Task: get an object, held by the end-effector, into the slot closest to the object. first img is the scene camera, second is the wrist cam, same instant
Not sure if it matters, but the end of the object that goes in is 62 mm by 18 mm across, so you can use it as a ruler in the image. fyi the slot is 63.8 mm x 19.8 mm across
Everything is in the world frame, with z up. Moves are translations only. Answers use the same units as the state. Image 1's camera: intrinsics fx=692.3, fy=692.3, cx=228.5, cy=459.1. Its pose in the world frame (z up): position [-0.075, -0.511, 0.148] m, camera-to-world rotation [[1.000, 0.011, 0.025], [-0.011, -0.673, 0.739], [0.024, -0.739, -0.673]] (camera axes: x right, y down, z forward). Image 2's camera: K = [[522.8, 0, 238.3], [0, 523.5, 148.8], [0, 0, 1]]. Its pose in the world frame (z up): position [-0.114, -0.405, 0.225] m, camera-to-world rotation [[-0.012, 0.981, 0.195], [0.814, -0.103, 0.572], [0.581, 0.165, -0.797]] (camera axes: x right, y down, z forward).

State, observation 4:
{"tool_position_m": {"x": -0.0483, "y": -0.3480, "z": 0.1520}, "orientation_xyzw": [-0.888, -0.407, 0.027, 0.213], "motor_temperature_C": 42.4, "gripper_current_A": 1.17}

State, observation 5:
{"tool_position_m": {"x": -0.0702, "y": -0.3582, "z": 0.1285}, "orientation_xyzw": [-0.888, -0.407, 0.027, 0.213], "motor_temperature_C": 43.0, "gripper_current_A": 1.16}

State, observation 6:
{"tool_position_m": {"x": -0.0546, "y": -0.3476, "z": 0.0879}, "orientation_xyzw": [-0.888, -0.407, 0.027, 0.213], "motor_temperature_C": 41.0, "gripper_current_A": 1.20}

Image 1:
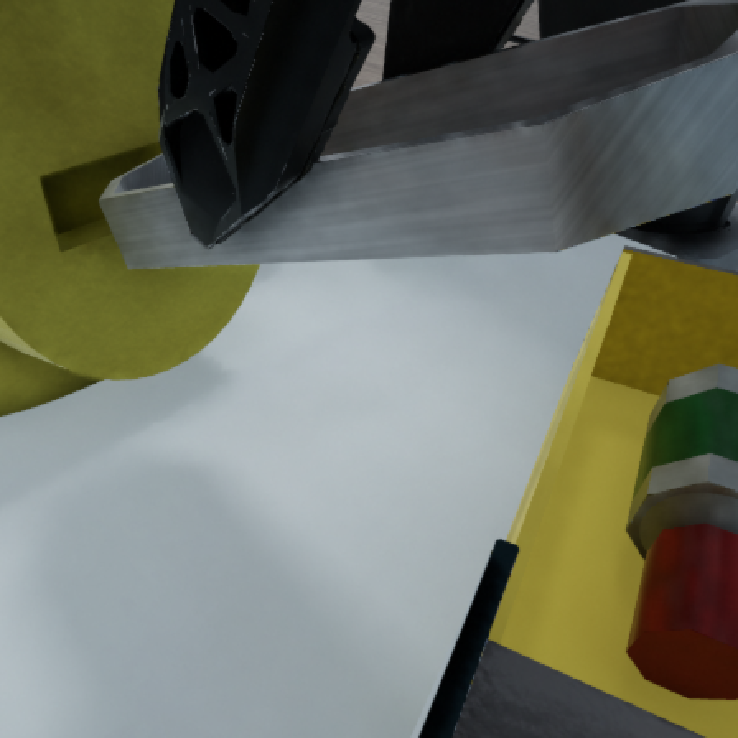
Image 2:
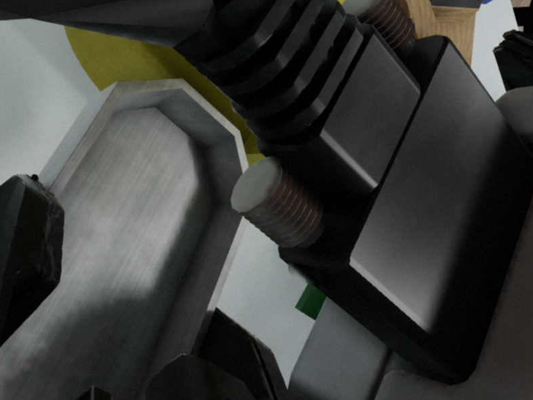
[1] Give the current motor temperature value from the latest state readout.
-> 41.0 C
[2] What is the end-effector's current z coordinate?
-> 0.0879 m
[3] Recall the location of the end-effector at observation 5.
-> {"x": -0.0702, "y": -0.3582, "z": 0.1285}
